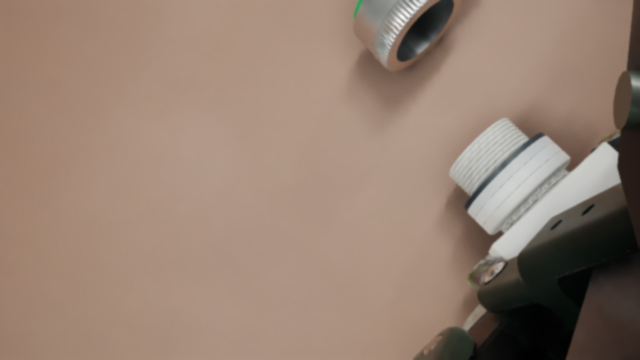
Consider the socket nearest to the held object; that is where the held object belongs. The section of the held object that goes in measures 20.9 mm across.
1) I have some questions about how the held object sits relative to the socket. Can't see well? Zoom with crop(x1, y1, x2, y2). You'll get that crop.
crop(260, 0, 580, 320)
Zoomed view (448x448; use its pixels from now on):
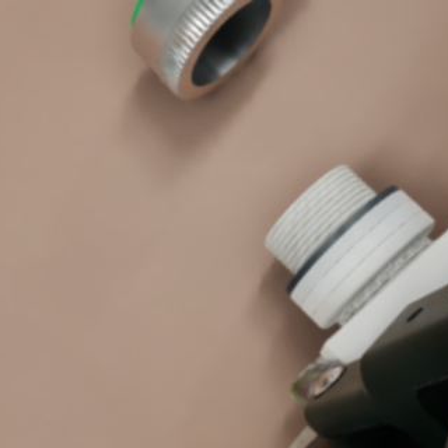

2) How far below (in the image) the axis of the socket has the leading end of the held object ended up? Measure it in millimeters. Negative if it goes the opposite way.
13.0

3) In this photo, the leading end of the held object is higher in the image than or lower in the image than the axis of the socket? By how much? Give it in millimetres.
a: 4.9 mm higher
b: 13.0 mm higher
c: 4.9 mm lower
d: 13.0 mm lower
d

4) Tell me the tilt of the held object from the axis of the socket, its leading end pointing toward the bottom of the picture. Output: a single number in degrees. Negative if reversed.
-1

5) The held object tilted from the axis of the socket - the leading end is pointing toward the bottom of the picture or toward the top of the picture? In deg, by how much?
1° up

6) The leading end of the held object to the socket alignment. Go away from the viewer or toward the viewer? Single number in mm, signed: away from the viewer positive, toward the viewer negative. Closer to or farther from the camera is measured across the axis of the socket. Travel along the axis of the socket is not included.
0.9

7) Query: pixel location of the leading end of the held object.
[304, 205]

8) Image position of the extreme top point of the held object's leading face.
[346, 164]

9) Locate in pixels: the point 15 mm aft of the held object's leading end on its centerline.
[364, 263]

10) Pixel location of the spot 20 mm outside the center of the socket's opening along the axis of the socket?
[306, 110]

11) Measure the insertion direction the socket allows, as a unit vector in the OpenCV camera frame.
[-0.66, -0.69, 0.30]

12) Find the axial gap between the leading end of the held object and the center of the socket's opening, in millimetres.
32.4

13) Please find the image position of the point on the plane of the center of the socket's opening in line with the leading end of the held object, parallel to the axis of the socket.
[184, 93]
